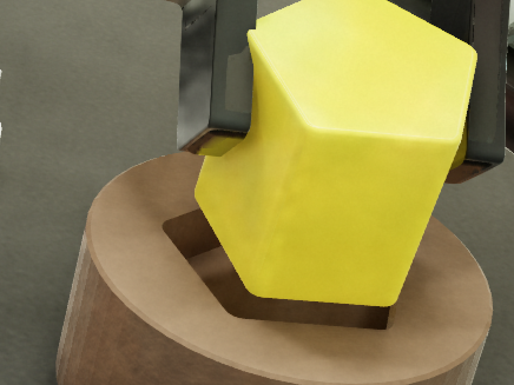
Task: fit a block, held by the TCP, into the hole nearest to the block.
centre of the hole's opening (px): [291, 258]
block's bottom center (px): [308, 229]
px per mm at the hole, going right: 5.7
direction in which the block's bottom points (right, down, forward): [-0.23, 0.72, 0.65]
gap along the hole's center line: 7.8 mm
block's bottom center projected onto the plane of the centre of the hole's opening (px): [298, 266]
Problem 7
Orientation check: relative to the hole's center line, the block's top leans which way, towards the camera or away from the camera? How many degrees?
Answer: towards, 11.6°
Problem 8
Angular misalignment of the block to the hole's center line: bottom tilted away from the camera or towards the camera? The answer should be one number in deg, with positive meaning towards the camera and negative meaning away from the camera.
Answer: -11.6
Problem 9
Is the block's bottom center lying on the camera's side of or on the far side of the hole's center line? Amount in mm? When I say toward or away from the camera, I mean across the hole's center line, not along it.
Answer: camera's side, 1.8 mm
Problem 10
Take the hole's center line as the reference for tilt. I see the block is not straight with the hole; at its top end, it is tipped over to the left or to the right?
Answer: It is tipped to the right.
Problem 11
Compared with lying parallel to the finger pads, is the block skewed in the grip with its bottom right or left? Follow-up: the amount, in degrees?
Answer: right, 1.8°
